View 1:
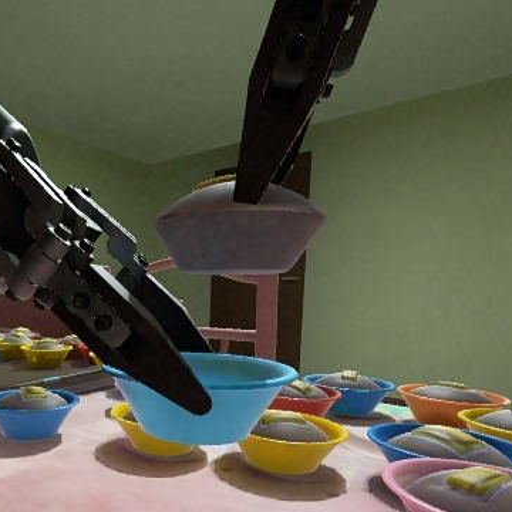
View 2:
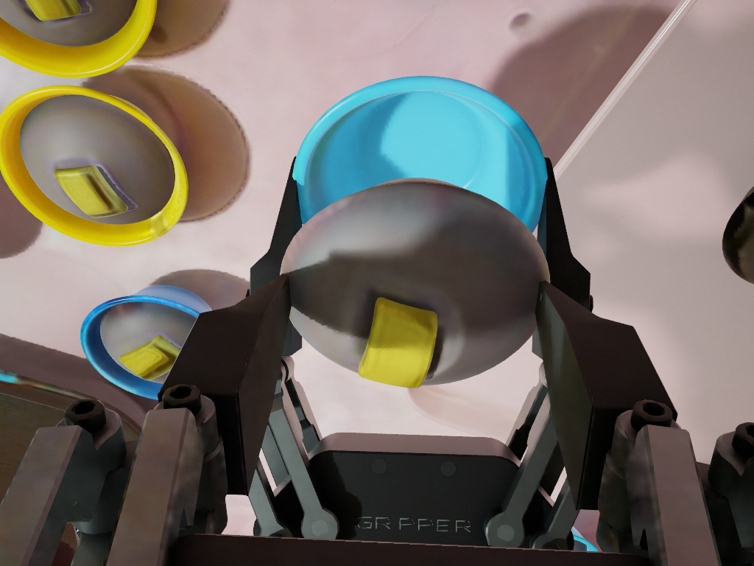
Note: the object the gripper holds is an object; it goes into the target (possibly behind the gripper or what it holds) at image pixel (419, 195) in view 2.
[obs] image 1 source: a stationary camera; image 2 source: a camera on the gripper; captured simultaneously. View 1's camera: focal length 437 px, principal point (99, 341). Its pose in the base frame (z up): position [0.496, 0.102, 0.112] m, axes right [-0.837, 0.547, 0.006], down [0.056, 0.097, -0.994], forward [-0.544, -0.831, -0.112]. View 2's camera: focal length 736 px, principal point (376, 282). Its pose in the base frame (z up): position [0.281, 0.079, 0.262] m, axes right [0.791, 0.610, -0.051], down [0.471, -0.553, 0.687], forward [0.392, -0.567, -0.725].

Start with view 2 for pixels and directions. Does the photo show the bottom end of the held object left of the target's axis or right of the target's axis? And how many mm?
0.7 mm left
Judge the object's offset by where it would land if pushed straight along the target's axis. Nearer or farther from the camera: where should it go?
farther
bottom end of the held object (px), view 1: (232, 272)
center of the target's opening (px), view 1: (195, 365)
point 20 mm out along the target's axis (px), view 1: (197, 316)
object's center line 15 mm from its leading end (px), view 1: (234, 233)
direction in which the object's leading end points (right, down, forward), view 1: [-0.01, 0.99, 0.11]
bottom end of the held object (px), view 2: (416, 243)
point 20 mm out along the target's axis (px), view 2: (419, 238)
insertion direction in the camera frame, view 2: [0.05, -0.69, 0.72]
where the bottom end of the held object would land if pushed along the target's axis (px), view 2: (418, 159)
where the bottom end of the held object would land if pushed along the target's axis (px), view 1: (229, 366)
